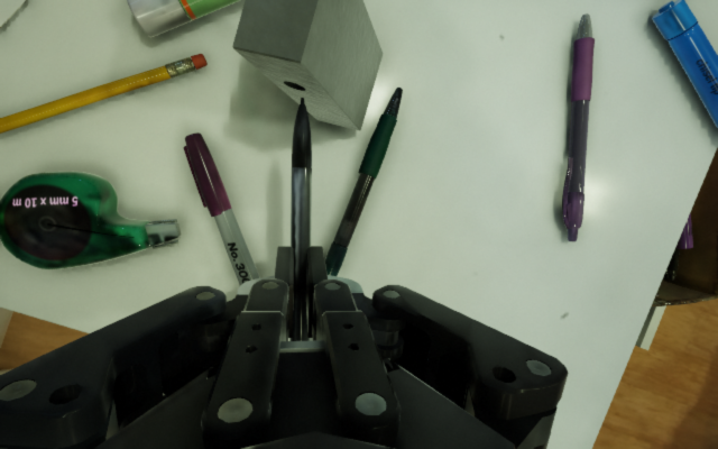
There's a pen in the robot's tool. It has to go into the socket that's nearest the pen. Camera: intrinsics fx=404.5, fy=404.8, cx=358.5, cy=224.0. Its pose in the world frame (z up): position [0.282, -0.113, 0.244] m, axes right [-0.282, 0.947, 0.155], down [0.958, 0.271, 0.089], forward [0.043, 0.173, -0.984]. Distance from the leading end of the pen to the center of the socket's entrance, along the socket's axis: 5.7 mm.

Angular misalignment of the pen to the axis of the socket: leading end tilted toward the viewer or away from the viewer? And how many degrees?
0°
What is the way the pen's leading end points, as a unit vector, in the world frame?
[-0.97, -0.26, 0.01]
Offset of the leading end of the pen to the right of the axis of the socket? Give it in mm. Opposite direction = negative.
+4.5
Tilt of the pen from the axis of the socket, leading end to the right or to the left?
left
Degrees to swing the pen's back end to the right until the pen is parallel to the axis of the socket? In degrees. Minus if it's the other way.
-15
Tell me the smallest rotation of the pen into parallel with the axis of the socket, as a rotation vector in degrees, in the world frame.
[0, -1, -15]
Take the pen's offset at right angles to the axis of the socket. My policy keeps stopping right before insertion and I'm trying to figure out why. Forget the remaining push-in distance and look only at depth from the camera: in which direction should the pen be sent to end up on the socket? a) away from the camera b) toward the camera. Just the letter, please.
a
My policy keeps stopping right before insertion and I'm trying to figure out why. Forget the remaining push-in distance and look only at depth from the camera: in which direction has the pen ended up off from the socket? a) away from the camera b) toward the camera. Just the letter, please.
b
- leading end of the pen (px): (302, 97)
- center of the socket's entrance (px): (294, 86)
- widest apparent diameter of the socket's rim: 23 px
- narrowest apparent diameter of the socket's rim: 5 px
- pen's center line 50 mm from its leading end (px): (300, 219)
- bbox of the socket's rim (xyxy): [283, 81, 305, 90]
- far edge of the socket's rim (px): (294, 88)
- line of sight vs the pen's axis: 79°
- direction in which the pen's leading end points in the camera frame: [0.03, -0.99, -0.10]
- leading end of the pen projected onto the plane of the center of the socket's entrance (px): (306, 84)
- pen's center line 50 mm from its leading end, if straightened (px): (269, 215)
